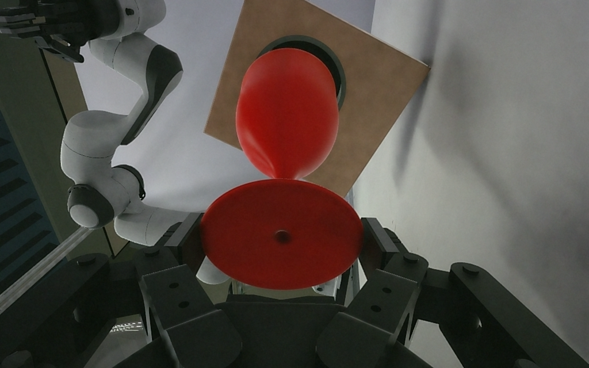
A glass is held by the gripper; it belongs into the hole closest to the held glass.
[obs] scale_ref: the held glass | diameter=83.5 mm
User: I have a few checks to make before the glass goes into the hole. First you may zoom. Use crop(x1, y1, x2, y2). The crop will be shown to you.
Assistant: crop(130, 0, 460, 330)
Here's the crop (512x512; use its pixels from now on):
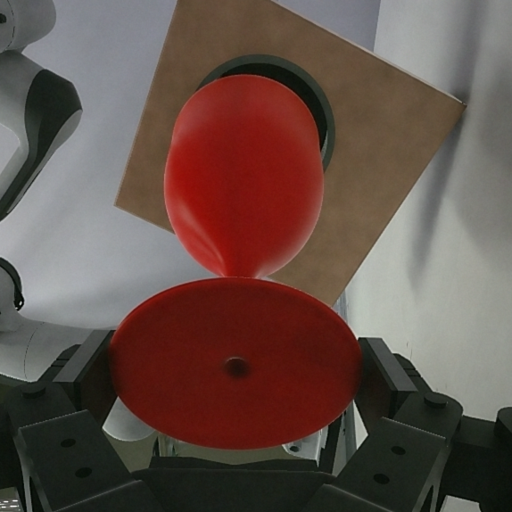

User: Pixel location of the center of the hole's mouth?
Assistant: [258, 137]

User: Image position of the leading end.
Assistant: [245, 151]

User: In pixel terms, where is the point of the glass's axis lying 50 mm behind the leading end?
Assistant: [243, 193]

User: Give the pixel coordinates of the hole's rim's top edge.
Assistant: [259, 62]

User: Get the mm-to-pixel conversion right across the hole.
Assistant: 1.6

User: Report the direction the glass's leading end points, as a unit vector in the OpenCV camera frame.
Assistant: [0.00, -0.63, 0.78]

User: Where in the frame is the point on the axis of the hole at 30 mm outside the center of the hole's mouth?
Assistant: [252, 149]

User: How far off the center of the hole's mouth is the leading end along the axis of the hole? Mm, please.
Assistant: Unclear from nearly end-on: probably 4 to 36 mm. A look from the side would settle it.

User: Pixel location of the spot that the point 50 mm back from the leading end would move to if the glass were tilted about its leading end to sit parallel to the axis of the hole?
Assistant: [230, 178]

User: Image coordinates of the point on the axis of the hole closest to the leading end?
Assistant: [252, 150]

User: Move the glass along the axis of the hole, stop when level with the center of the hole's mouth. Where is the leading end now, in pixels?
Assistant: [253, 138]

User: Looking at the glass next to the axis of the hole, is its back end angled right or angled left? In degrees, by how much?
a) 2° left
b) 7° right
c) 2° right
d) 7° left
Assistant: b

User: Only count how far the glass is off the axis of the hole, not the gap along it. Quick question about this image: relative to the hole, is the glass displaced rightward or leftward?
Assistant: It's displaced leftward.

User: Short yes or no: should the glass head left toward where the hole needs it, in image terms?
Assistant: No

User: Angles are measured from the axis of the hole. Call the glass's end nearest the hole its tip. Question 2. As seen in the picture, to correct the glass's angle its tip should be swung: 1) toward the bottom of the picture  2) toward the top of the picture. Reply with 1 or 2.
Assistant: 1

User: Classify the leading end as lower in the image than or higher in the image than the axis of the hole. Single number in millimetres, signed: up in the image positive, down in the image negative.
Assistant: -0.5
